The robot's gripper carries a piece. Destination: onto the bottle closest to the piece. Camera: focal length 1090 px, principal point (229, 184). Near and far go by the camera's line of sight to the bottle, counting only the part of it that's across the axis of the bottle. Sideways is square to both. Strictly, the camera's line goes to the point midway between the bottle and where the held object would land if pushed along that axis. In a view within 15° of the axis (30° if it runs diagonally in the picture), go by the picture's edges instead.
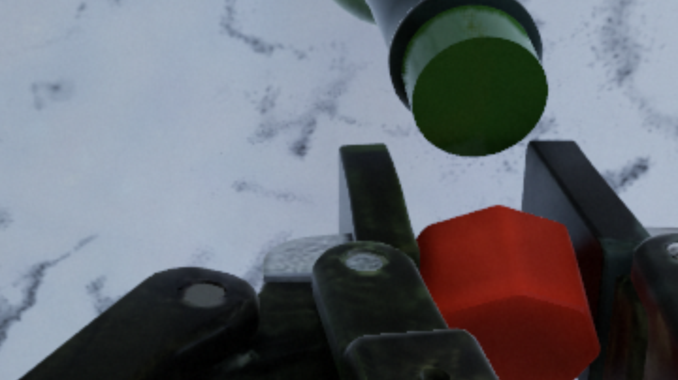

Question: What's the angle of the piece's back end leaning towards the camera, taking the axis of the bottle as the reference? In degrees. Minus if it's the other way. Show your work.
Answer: If it were straight, the piece would be seen about 38° from end-on
It's seen about 48° from end-on
Its back end leans 48 - 38 = 10° away from the camera, so its leading end points towards the camera
Answer: -10
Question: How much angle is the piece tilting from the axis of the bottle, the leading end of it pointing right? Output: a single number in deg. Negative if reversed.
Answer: 3
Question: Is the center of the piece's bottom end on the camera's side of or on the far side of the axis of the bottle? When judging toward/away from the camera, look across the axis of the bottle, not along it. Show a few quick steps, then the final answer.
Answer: Leading end at (485, 271), bottle at (479, 98)
Gap along the axis ≈ 26.9 mm
Pushed straight on, it lands at (453, 167)
Its miss has a component of 56.6 px away from the camera
Scale that way ≈ 5.68 px/mm
Offset = 56.6 / 5.68 = 10.0 mm
Answer: far side
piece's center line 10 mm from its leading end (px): (498, 329)
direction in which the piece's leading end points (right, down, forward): [0.00, -0.67, 0.74]
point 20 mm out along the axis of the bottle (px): (506, 168)
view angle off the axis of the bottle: 30°
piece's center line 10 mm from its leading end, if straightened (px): (499, 318)
